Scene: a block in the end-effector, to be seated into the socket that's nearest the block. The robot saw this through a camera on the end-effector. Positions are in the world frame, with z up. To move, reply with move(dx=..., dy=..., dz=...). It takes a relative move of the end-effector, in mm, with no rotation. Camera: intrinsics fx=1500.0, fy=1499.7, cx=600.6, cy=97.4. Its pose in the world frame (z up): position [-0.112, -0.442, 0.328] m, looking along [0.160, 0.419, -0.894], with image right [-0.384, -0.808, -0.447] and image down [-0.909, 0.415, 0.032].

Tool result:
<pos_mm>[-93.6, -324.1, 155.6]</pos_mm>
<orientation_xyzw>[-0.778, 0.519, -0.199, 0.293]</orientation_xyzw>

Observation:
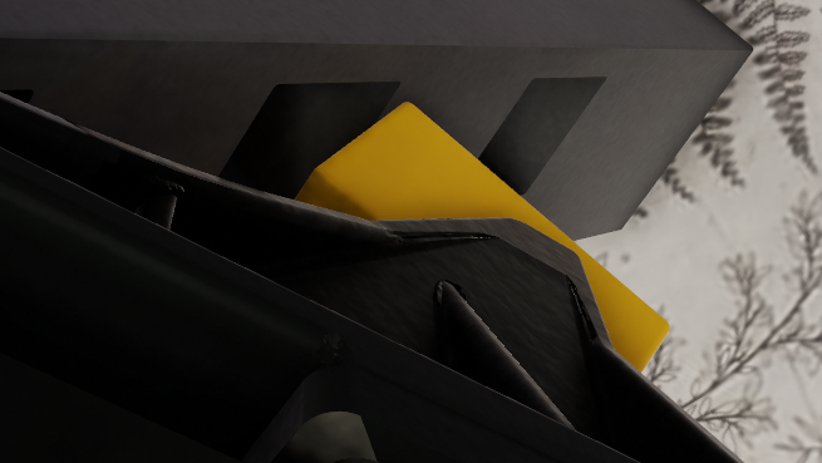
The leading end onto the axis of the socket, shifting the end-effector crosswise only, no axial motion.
move(dx=-0.1, dy=0.2, dz=0.5)
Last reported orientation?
[-0.778, 0.519, -0.199, 0.293]
